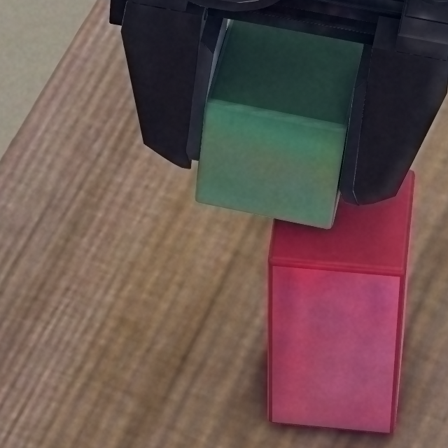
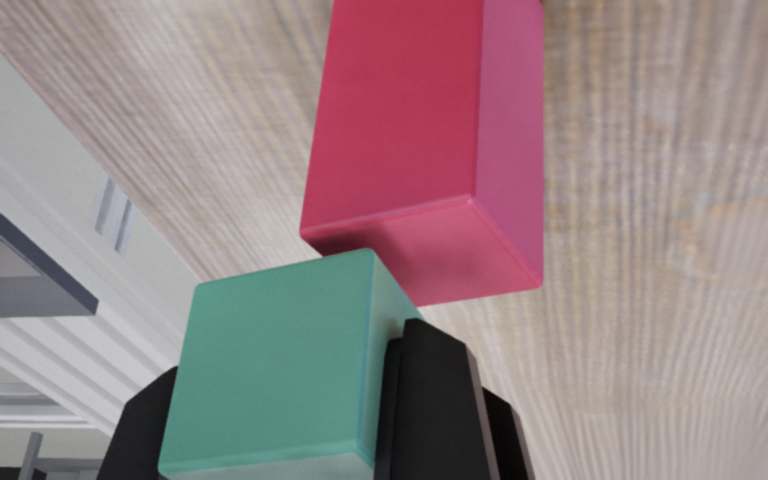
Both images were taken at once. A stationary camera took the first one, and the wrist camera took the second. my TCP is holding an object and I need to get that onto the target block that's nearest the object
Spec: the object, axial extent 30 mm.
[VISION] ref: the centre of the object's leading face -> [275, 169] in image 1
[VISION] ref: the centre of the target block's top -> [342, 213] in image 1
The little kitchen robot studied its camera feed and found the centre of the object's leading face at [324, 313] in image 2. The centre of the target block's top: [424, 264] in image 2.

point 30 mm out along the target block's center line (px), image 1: [346, 119]
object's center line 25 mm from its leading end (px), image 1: [286, 84]
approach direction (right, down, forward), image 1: [0.03, 0.63, 0.77]
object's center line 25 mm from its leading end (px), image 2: [308, 467]
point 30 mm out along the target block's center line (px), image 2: [410, 455]
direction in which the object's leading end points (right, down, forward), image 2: [0.05, -0.81, 0.59]
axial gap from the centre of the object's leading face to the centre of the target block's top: 8 mm
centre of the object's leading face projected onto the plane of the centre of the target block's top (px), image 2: [330, 268]
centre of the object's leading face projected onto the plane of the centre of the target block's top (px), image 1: [274, 193]
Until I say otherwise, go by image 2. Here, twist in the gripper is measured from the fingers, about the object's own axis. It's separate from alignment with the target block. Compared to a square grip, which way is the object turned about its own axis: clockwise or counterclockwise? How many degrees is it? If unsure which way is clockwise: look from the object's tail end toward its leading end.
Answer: clockwise, 1°
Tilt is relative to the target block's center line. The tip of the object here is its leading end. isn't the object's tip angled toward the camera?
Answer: no
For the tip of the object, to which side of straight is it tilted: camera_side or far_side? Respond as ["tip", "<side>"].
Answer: ["tip", "far_side"]
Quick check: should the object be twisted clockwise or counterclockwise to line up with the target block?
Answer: counterclockwise
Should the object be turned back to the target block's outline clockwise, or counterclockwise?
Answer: counterclockwise
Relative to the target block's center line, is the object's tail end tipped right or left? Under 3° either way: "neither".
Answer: neither
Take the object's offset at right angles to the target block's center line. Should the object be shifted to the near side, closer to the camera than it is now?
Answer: Yes
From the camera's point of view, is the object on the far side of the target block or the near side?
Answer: The far side
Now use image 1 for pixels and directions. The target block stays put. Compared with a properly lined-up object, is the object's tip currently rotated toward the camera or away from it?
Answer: The tip is rotated 5° toward the camera.
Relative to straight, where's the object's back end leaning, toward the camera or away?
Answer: It's leaning away from the camera.
